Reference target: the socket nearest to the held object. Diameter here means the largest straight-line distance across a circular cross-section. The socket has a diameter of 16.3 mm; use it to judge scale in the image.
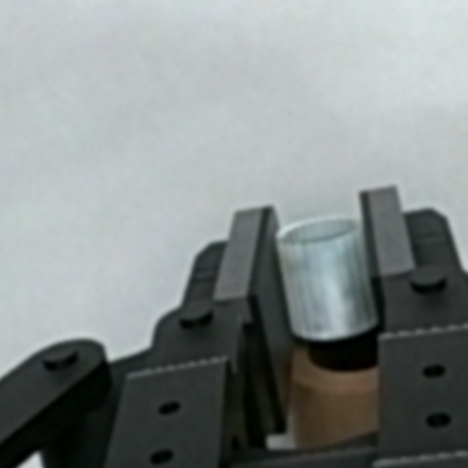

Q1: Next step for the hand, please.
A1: Swing the held object's tail end 8 degrees towards the camera, pivoting on its leading end. Shift the held object 2.3 mm right and 5.0 mm towards the camera. Then push it straight in.
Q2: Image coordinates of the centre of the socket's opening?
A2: (355, 346)
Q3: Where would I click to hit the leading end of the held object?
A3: (337, 323)
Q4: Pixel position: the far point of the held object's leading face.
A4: (334, 309)
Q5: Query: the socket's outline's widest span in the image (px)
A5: 98 px
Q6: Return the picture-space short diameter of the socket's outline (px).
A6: 49 px
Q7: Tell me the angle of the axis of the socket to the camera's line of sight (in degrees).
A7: 62 degrees
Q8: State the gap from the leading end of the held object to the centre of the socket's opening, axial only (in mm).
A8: 2.0 mm
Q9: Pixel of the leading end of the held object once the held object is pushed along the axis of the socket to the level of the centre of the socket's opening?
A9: (339, 334)
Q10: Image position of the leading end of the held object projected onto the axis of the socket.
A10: (353, 335)
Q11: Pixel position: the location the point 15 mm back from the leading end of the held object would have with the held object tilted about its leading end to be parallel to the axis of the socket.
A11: (321, 241)
